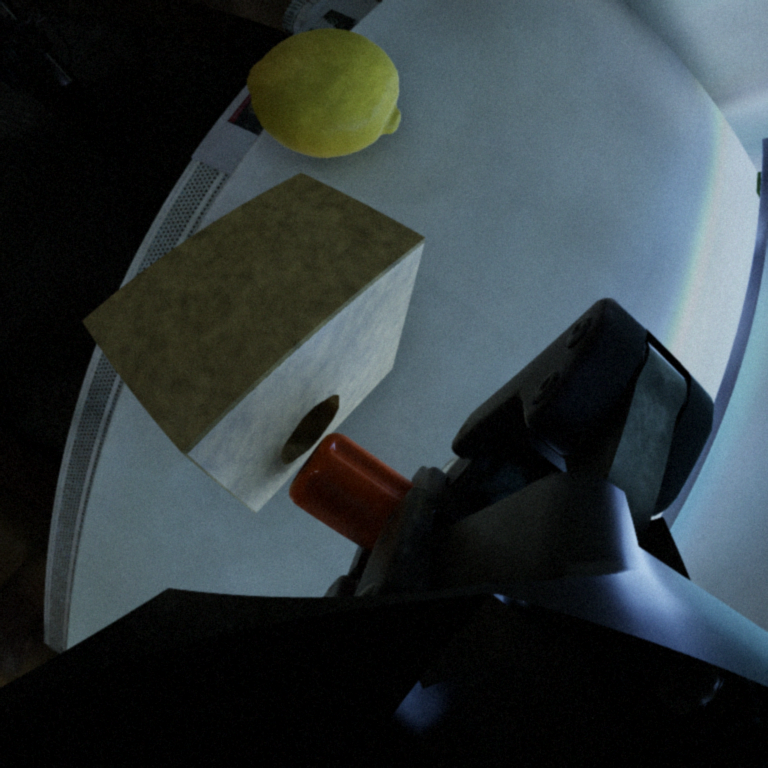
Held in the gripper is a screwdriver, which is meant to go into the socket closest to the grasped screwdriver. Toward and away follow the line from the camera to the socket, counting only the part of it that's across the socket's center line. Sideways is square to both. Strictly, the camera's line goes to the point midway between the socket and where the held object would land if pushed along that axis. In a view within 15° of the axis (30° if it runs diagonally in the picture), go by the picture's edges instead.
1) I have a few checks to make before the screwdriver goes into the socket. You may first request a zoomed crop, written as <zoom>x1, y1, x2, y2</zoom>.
<zoom>160, 340, 400, 580</zoom>
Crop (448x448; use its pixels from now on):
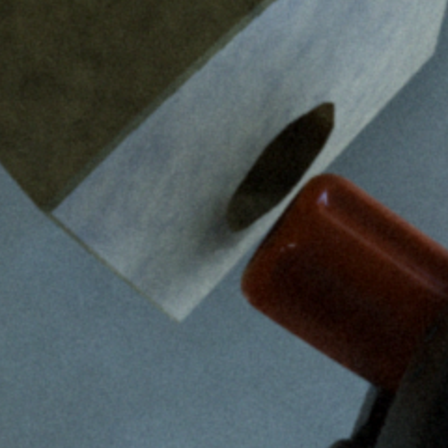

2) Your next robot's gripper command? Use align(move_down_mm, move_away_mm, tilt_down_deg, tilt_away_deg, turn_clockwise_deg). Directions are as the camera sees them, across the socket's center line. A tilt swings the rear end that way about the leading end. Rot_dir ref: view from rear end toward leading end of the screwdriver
align(-9.0, 0.1, 5, -17, 0)
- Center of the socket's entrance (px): (282, 168)
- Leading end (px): (275, 226)
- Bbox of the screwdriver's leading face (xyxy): [234, 169, 316, 285]
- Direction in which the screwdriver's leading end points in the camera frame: [-0.80, -0.59, -0.10]
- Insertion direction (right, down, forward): [-0.78, -0.59, 0.22]
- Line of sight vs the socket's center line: 73°
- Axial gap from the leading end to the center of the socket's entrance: 6 mm
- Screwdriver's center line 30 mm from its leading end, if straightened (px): (404, 333)
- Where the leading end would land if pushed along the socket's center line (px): (250, 205)
